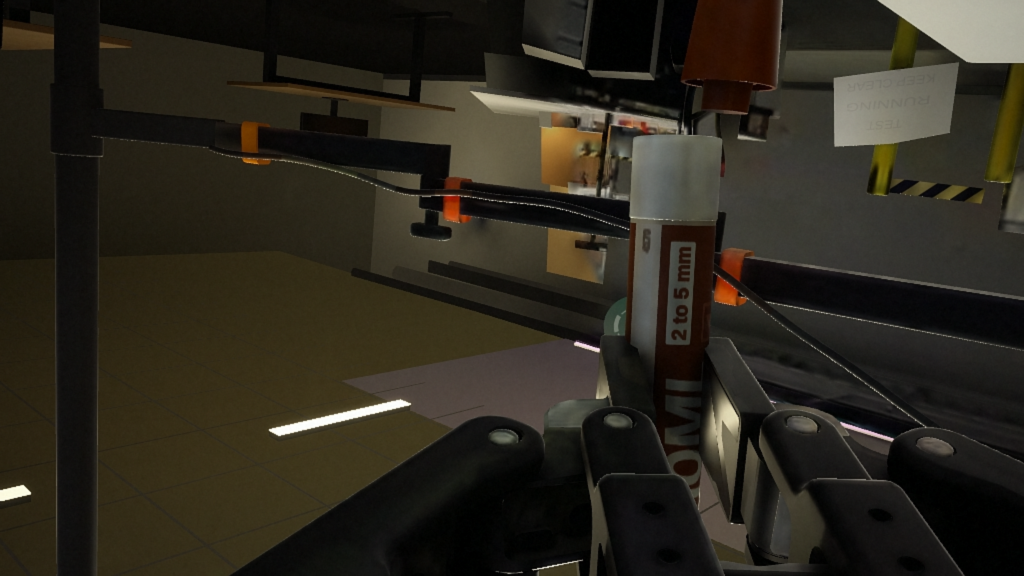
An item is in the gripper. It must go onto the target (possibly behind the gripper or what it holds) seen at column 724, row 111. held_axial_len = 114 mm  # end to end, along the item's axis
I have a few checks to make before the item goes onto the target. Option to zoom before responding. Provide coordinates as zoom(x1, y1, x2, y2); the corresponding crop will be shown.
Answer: zoom(550, 20, 820, 290)
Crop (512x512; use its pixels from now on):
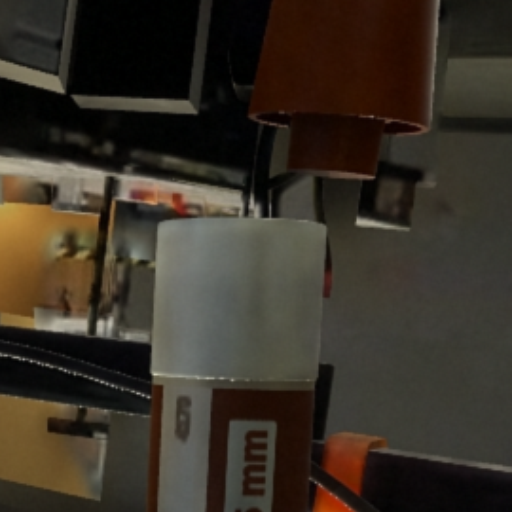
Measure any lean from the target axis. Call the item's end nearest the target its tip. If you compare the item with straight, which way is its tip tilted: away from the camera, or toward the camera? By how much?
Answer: Away from the camera, 2.0 degrees
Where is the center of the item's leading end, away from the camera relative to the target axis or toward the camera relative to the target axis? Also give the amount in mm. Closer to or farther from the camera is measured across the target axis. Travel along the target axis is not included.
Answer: Can't tell exactly from this view: somewhere between 6.0 mm toward and 5.0 mm away. I'd look again from closer, or from another side.
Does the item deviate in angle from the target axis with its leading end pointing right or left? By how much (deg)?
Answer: Left, 4.5°
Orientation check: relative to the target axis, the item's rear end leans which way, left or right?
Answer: Right
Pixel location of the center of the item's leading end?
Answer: (241, 223)
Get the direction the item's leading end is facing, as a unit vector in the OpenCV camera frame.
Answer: [0.03, -0.99, -0.12]
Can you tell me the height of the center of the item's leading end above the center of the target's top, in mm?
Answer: 5.9 mm
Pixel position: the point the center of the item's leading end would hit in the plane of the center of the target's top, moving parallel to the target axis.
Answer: (248, 167)
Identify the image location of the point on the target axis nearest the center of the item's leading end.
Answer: (322, 230)
